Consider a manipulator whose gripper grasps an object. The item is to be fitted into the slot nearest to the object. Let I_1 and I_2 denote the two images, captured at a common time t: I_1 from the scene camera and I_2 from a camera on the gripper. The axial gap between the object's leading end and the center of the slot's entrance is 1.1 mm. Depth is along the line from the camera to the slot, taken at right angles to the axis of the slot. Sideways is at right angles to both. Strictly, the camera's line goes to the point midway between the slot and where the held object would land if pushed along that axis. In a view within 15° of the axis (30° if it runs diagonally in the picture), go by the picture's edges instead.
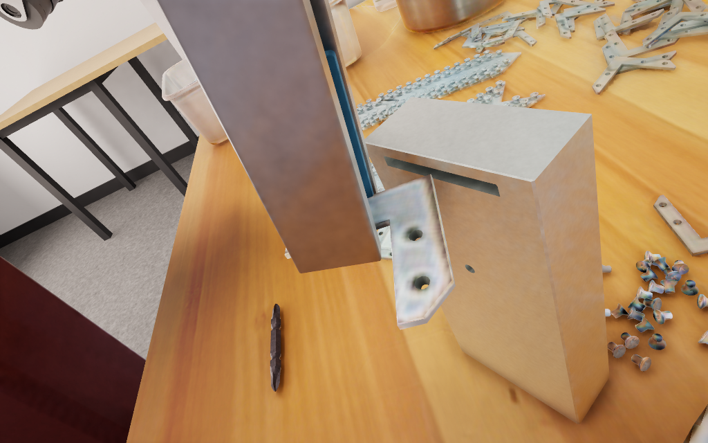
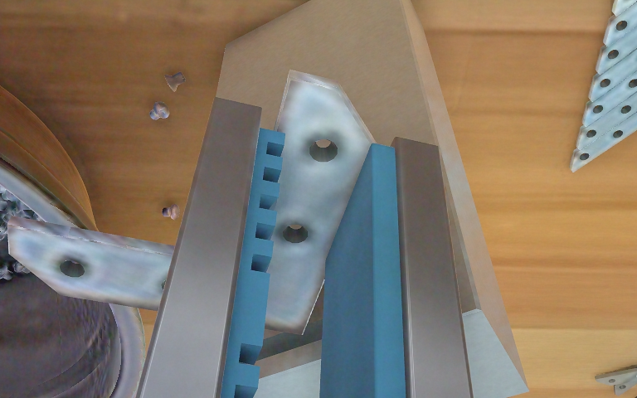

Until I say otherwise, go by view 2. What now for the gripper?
Swing the object's back end 2° toward the camera, pivoting on its leading end. Then slide it straight in.
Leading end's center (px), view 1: [431, 176]
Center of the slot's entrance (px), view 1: [434, 173]
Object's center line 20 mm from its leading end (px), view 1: [386, 226]
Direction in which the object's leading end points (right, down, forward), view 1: [0.65, -0.69, 0.31]
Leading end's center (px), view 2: [302, 331]
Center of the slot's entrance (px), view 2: [304, 334]
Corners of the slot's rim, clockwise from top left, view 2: [203, 359], [418, 285], [422, 305], [201, 379]
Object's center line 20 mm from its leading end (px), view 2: [232, 256]
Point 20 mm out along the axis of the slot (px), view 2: [238, 262]
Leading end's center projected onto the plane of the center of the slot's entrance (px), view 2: [305, 334]
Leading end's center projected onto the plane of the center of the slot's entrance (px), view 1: [434, 173]
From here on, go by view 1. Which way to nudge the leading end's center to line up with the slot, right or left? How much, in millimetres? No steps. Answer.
0 mm
